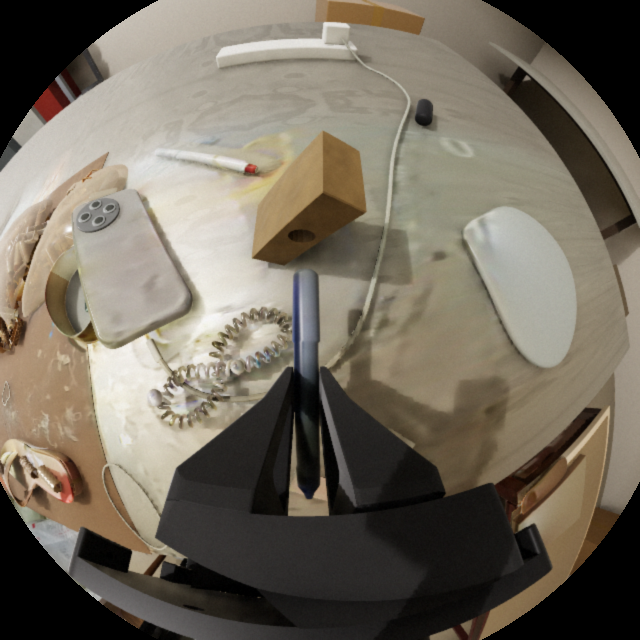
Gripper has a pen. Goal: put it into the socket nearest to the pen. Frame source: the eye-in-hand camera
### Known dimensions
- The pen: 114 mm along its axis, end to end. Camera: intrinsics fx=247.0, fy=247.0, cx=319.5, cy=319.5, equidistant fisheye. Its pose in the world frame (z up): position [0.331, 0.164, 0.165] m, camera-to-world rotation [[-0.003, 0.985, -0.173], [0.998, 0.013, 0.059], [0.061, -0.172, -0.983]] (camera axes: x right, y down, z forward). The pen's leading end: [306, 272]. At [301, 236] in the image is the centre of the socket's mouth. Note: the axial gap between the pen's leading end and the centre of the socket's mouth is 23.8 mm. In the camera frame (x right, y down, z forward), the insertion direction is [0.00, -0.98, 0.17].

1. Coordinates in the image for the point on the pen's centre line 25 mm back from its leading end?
[306, 321]
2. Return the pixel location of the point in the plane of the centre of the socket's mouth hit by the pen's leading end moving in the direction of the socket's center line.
[307, 230]
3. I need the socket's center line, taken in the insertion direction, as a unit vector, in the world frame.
[-1.00, 0.00, 0.00]
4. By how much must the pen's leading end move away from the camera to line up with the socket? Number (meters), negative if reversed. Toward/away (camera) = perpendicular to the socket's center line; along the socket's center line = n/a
0.006
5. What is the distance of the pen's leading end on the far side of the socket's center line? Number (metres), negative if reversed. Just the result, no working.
-0.006
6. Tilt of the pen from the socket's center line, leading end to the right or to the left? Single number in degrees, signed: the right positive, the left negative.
-1
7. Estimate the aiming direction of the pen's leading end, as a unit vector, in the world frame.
[-1.00, -0.02, 0.00]
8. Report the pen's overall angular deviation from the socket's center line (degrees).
1
